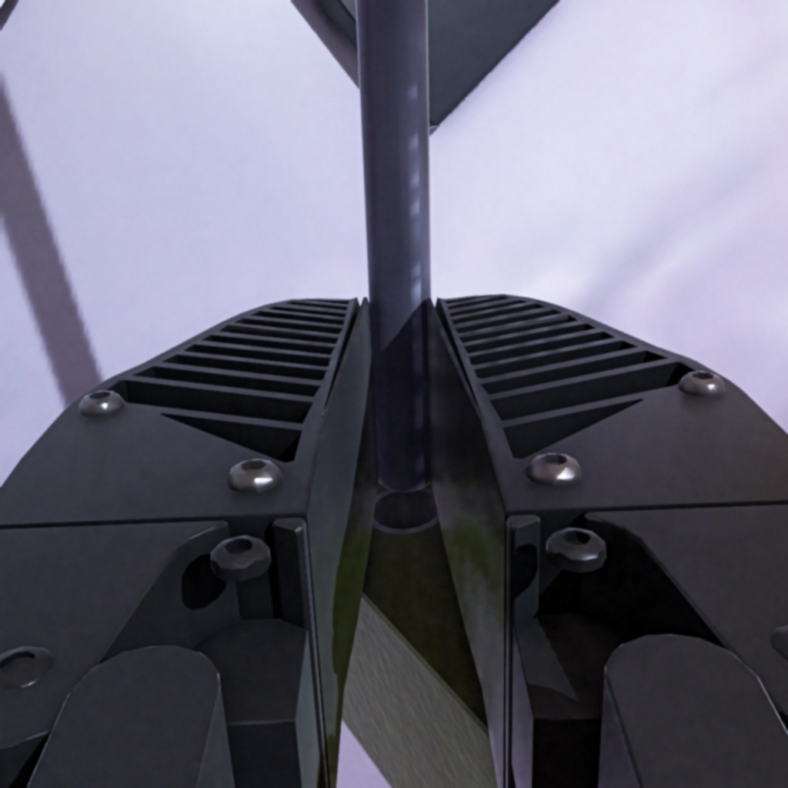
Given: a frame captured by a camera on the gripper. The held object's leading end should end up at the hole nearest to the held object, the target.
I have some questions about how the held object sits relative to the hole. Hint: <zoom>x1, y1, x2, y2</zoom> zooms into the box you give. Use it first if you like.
<zoom>270, 290, 590, 610</zoom>
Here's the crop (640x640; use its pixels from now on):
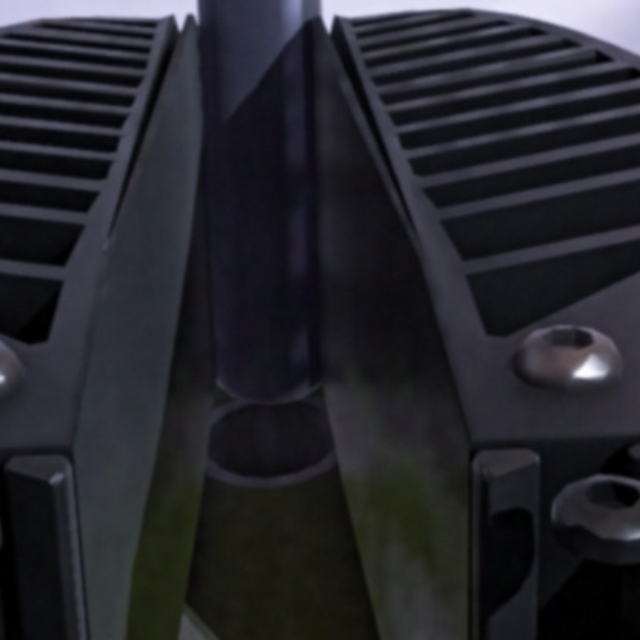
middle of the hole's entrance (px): (271, 437)
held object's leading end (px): (270, 381)
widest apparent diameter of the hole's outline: 134 px
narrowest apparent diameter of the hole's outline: 77 px
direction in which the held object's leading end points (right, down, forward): [0.03, 0.91, 0.41]
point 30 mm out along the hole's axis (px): (221, 28)
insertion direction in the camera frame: [0.11, 0.88, 0.46]
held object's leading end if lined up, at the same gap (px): (269, 417)
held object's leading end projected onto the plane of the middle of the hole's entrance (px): (272, 400)
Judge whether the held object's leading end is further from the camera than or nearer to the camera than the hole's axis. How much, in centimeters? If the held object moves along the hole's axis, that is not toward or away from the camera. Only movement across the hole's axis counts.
0.44 cm further
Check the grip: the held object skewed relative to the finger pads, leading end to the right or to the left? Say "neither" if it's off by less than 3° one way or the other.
neither
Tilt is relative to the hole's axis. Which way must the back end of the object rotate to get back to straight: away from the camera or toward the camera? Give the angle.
Toward the camera, 3°
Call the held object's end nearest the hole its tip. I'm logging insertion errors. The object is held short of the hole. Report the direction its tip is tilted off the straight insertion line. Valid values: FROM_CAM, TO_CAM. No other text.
TO_CAM
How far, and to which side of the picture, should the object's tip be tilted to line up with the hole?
5° to the right
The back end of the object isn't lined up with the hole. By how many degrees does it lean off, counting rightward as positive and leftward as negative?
+5°
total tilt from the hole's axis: 5°
